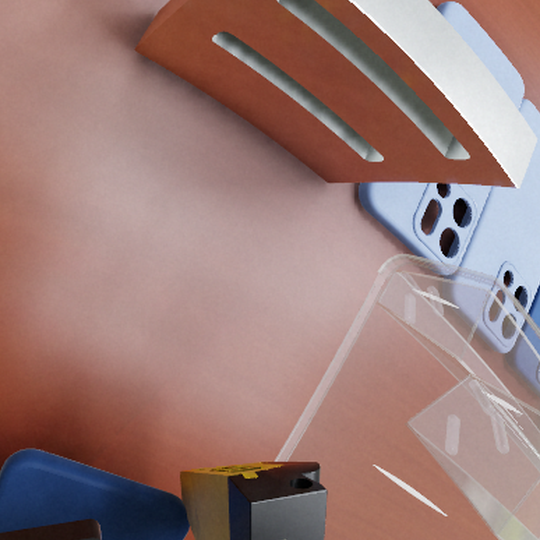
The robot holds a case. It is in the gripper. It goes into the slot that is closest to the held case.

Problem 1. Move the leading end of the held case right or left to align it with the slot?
left

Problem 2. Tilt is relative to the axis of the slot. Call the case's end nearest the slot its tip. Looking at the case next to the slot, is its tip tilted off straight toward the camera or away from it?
Its tip is tilted off toward the camera.

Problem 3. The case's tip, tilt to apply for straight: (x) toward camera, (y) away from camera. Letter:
y

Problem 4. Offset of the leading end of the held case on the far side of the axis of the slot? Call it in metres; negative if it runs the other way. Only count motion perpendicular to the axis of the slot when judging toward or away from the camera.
0.0022

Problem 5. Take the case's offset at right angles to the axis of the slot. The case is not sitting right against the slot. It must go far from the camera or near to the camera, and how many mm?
Near to the camera, by 2.2 mm.

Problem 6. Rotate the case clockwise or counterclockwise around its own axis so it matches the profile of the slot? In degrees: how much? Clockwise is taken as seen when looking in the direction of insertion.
4 degrees clockwise
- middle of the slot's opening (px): [304, 98]
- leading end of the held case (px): [111, 477]
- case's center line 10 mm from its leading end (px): [99, 499]
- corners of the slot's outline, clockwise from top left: [209, 39], [224, 29], [387, 160], [367, 162]
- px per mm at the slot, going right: 3.0
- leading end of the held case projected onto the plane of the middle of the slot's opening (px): [308, 103]
